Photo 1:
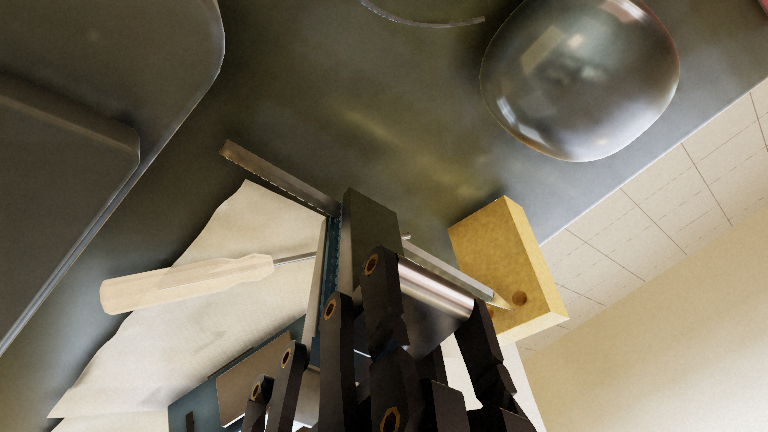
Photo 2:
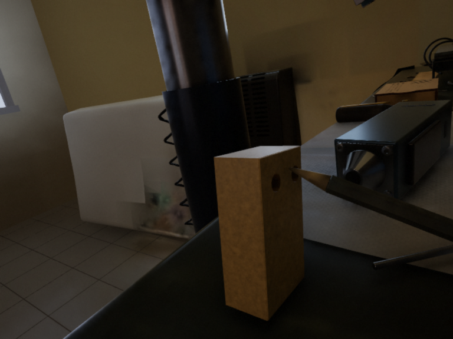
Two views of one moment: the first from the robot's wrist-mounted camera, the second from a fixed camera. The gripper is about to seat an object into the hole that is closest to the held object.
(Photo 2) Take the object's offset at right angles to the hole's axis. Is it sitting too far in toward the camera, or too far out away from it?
Too far out away from it

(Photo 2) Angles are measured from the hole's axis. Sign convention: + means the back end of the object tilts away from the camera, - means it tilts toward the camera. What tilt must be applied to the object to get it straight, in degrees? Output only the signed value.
-17.2

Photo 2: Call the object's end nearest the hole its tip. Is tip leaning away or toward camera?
toward

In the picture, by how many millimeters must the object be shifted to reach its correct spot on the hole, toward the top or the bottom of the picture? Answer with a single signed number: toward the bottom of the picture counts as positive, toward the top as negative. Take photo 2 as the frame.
+6 mm

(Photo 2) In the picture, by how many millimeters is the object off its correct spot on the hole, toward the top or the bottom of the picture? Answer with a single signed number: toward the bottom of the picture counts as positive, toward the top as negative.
-6 mm

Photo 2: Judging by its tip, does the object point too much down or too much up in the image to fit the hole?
up
